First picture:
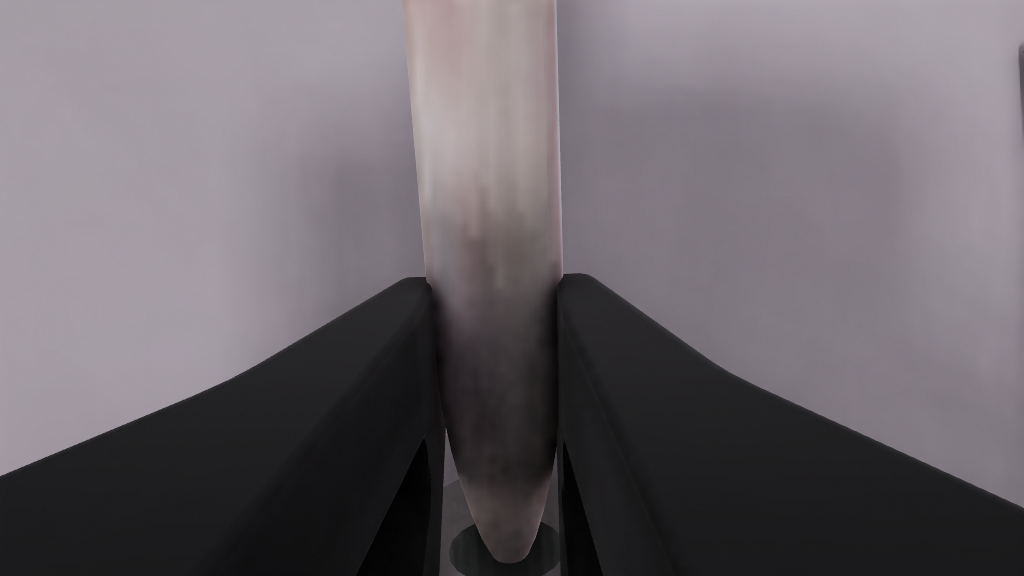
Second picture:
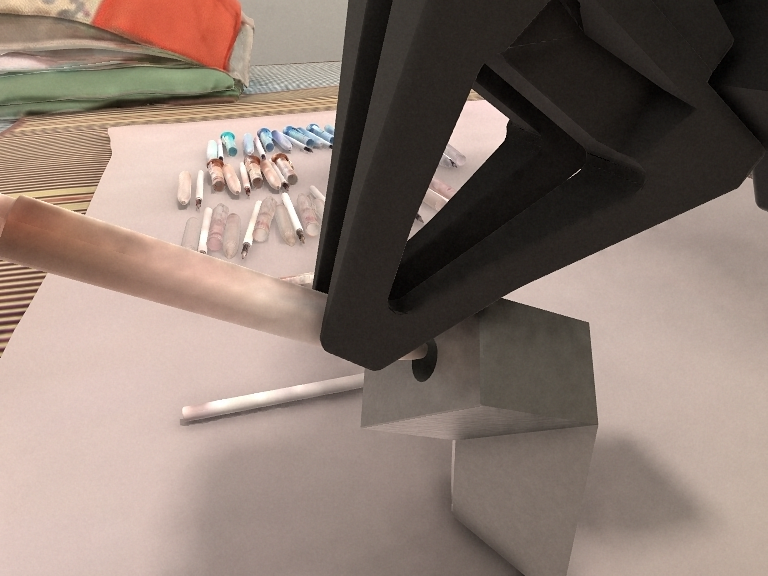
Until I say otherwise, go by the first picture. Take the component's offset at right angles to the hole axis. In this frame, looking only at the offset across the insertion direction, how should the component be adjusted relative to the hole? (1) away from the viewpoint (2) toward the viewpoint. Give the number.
1
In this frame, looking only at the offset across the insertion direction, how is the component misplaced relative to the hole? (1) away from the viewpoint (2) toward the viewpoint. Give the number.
2
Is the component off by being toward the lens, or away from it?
Toward the lens, 1.7 mm.
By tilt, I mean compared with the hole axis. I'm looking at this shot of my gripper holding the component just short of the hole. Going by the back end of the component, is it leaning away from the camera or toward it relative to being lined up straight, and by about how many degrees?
Toward the camera, 4°
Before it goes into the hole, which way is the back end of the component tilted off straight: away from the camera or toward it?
The back end is tilted 4° toward the camera.
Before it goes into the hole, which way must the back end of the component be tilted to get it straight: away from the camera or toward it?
The back end must be tilted 4° away from the camera.
